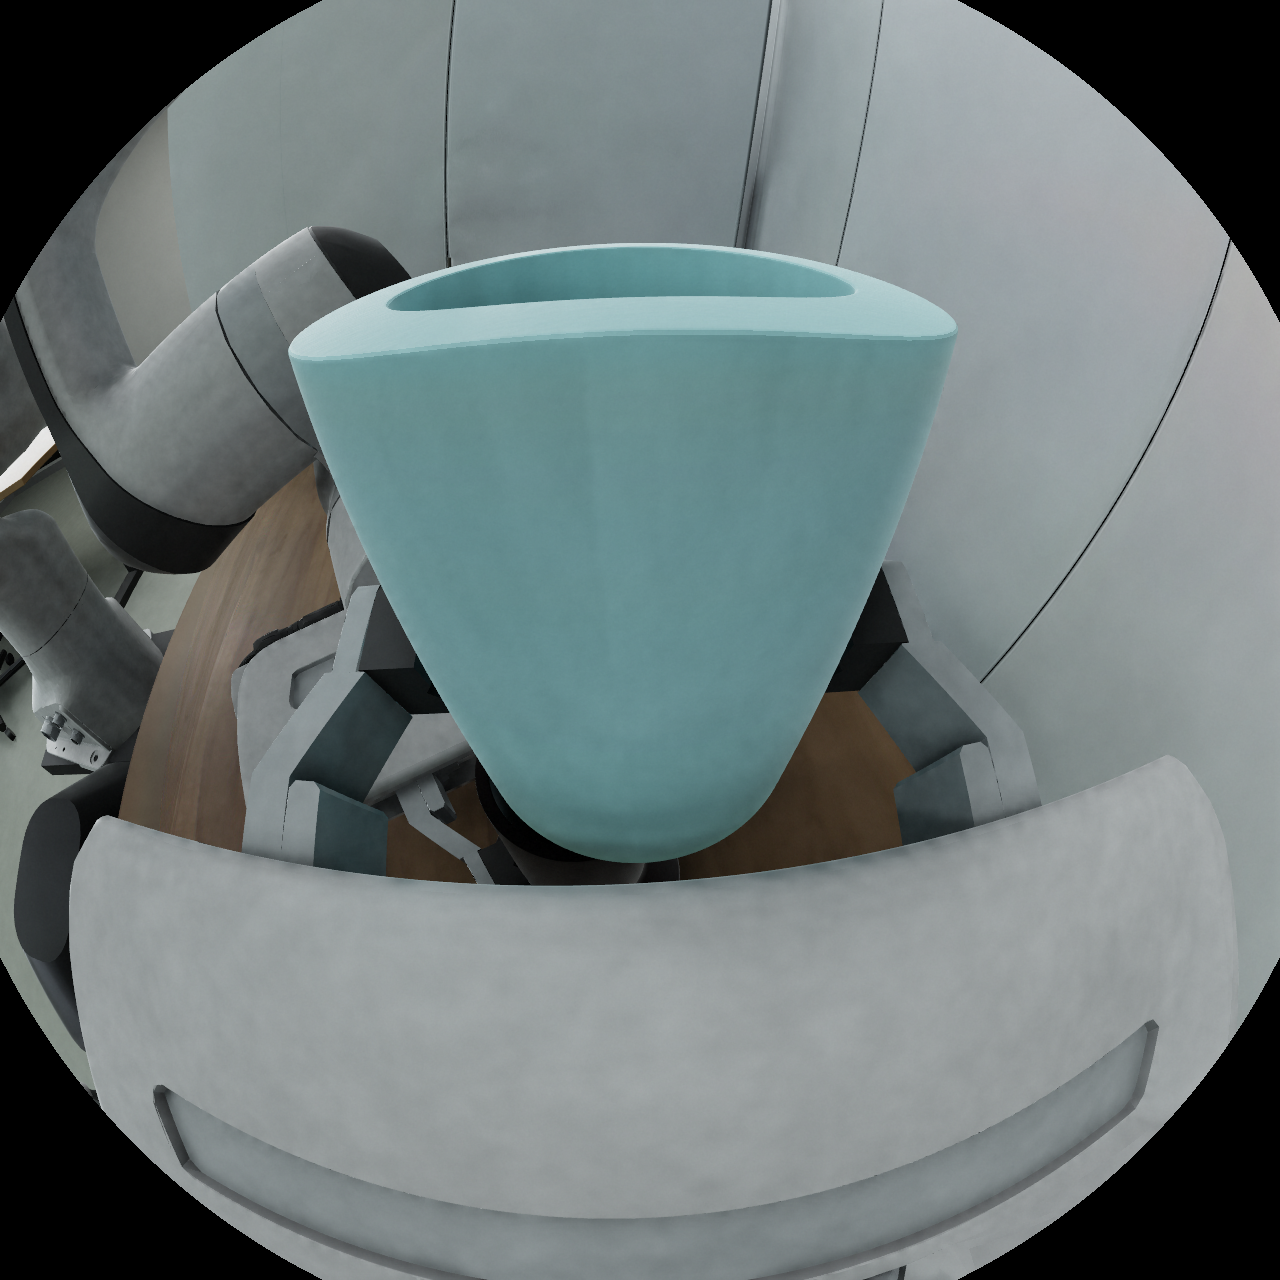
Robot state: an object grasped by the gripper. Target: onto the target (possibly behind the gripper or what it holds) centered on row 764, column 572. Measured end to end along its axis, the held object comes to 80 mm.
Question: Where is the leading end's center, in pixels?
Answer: [635, 710]
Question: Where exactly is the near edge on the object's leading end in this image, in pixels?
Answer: [635, 863]
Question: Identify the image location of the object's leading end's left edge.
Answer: [485, 709]
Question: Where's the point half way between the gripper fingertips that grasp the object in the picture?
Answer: [629, 581]
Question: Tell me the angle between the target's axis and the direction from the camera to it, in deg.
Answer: 26
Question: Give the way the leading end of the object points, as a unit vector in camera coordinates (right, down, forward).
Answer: [0.01, 0.65, 0.76]
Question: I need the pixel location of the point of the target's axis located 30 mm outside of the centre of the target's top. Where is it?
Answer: [567, 688]
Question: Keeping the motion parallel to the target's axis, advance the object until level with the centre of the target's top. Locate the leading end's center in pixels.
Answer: [630, 743]
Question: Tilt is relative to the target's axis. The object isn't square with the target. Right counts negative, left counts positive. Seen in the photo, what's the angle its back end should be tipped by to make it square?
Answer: -6°
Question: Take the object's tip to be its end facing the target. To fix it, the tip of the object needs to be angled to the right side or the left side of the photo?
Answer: It needs to be angled to the left side.
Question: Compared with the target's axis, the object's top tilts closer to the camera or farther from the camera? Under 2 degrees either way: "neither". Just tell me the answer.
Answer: neither
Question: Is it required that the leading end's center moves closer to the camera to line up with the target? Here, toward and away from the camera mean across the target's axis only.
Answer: Yes
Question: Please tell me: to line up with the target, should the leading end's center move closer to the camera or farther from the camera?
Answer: Closer
